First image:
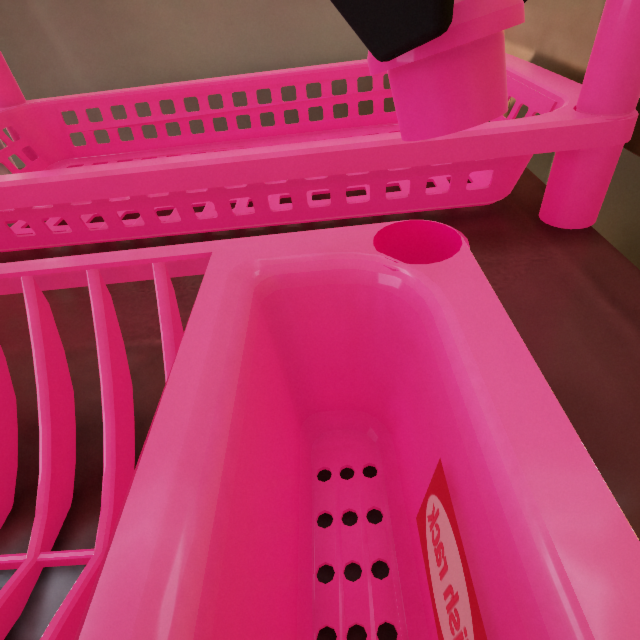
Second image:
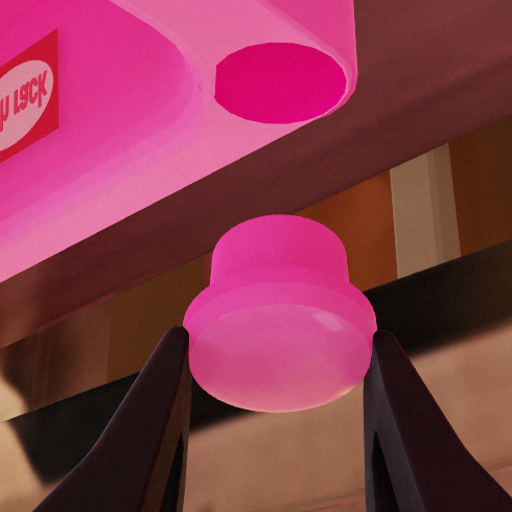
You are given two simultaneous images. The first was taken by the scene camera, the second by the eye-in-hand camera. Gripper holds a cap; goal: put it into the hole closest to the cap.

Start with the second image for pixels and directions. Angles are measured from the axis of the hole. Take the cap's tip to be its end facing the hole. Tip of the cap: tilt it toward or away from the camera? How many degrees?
Toward, 16°

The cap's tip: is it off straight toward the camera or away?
Away, by 16°.

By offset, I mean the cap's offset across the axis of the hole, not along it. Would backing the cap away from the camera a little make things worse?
Yes
